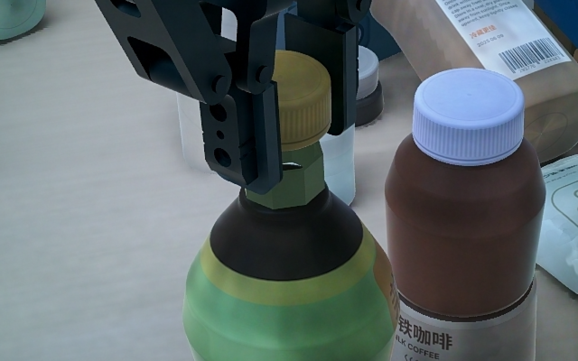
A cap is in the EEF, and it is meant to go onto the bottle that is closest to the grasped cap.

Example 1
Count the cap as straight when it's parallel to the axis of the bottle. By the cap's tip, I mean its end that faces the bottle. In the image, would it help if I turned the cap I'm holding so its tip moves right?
Yes

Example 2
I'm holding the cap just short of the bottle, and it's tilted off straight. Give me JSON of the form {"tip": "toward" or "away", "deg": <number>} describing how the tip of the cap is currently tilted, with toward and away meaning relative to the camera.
{"tip": "away", "deg": 3}

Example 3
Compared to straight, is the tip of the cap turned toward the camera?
No

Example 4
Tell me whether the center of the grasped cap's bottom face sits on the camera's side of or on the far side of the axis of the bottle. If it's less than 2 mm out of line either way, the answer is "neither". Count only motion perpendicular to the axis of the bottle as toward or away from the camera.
neither

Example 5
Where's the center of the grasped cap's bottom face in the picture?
(278, 120)

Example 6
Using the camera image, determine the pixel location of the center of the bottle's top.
(281, 150)

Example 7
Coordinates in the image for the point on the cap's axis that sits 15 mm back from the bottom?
(279, 80)

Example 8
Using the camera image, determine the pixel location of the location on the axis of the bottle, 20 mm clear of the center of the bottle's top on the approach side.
(278, 95)

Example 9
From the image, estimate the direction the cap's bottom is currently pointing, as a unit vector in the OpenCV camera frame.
[-0.02, 0.77, 0.63]

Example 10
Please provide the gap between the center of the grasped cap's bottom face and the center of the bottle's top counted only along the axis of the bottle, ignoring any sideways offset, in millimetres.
11 mm

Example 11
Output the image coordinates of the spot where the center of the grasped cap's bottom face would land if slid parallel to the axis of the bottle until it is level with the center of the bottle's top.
(280, 149)

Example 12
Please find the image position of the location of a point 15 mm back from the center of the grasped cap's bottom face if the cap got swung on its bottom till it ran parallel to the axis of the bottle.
(276, 79)
